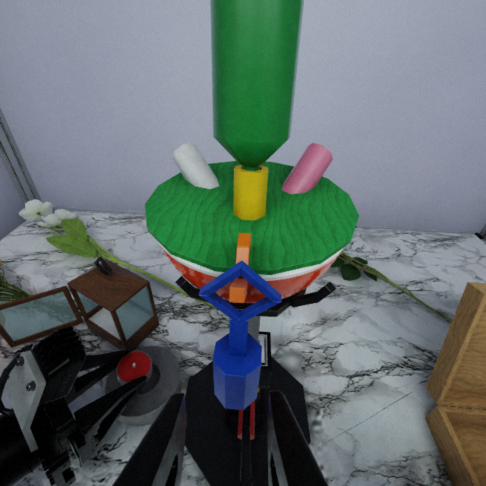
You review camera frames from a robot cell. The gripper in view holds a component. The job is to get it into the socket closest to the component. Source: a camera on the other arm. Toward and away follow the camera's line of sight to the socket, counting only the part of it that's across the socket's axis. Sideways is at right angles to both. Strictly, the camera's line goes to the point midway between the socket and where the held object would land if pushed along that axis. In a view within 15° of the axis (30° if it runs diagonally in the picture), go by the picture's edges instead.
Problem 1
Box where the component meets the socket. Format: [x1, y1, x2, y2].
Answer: [100, 330, 200, 430]
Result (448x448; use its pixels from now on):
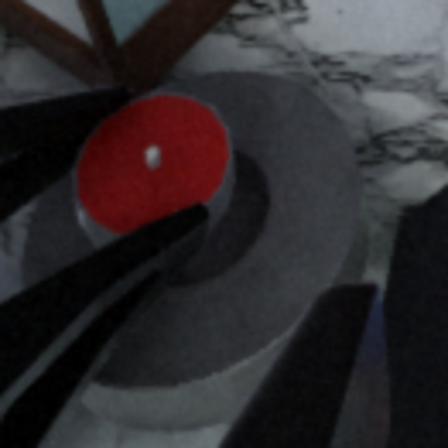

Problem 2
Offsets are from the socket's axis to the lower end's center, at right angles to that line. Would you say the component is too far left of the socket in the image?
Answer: Yes

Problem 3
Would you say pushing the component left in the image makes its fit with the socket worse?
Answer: Yes

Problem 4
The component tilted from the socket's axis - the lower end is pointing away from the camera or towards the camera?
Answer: away

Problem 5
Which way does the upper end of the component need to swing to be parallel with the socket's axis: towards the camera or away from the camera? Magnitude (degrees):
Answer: away, 7.1°

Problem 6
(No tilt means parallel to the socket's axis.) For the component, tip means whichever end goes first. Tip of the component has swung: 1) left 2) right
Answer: 1

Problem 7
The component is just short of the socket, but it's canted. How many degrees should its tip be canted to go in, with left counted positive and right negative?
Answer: -4.3°
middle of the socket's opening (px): (196, 213)
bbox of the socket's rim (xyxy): [120, 146, 270, 286]
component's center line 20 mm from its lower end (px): (151, 151)
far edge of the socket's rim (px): (175, 155)
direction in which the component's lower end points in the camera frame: [-0.16, 0.76, 0.63]
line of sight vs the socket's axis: 31.6°
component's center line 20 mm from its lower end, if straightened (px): (143, 145)
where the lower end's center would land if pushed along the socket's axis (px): (174, 230)
